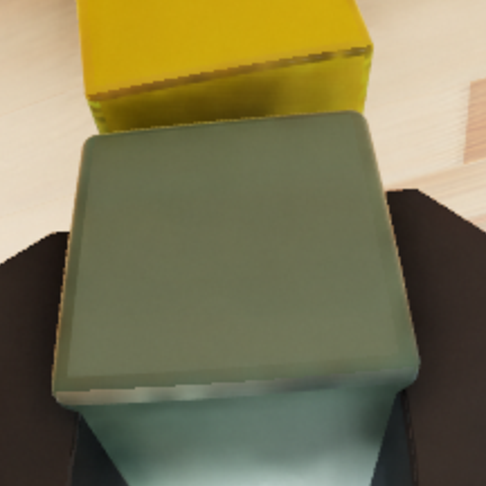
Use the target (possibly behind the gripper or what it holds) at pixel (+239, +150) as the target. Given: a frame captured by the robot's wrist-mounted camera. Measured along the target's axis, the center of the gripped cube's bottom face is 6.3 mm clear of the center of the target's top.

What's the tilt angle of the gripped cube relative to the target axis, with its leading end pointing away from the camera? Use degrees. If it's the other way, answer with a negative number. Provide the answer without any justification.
13
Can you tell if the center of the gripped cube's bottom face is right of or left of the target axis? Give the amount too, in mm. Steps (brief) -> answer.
Leading end at x=236, y=210, target at x=239, y=150
Gap along the axis ≈ 6.3 mm
Pushed straight on, it lands at x=226, y=164
Its miss has a component of 16.1 px left
Scale that way ≈ 8.65 px/mm
Offset = 16.1 / 8.65 = 1.9 mm
Answer: 1.9 mm left
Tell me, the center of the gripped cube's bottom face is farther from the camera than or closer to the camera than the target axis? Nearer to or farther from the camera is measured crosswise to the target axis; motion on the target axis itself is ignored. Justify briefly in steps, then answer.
Leading end at x=236, y=210, target at x=239, y=150
Gap along the axis ≈ 6.3 mm
Pushed straight on, it lands at x=226, y=164
Its miss has a component of 11.3 px farther from the camera
Scale that way ≈ 4.6 px/mm
Offset = 11.3 / 4.6 = 2.5 mm
Answer: Farther
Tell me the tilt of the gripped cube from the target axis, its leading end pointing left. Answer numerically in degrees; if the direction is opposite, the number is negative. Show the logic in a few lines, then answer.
Leading end at x=236, y=210
20 mm back along its center line: x=243, y=368
If it were straight, that would be at x=272, y=380
The difference has a component of 25.2 px left
At about 10.04 px/mm, that's 25.2 / 10.04 = 2.5 mm
Its rear end leans asin(2.5 / 20) = 7° that way, so its leading end points right
Answer: -7
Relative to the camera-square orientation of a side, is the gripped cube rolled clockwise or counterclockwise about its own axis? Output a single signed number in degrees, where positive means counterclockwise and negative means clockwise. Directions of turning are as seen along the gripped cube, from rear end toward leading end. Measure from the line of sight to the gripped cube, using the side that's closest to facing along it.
4
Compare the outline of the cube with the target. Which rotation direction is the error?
Counterclockwise
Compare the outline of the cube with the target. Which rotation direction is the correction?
Clockwise
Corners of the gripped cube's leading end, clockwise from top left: x=79, y=129, x=366, y=101, x=358, y=274, x=140, y=293
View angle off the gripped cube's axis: 50°
